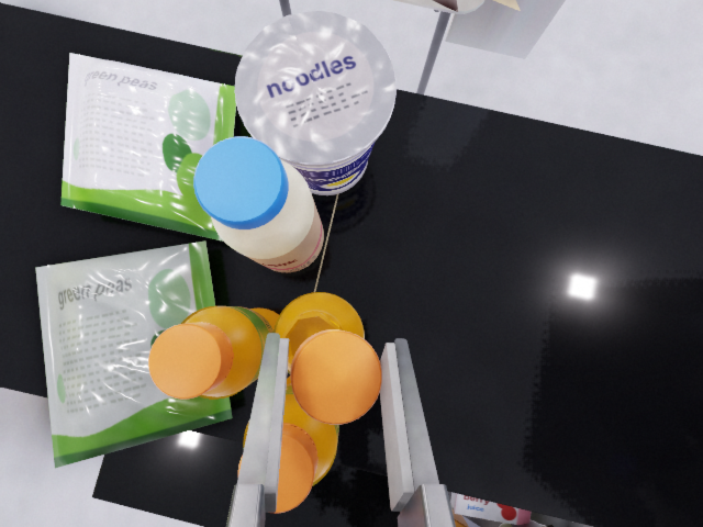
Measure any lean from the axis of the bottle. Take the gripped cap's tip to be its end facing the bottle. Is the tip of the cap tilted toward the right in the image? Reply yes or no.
no

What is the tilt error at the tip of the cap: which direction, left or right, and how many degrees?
Left, 8°

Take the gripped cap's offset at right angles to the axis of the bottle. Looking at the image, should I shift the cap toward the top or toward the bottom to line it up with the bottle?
Shift it toward the top of the image.

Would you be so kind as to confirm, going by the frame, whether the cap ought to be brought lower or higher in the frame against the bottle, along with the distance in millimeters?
Higher, 9.4 mm

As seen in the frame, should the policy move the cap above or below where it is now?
Above

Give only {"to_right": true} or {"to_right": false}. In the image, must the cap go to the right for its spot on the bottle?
{"to_right": false}

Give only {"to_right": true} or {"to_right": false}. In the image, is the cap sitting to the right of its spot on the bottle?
{"to_right": true}
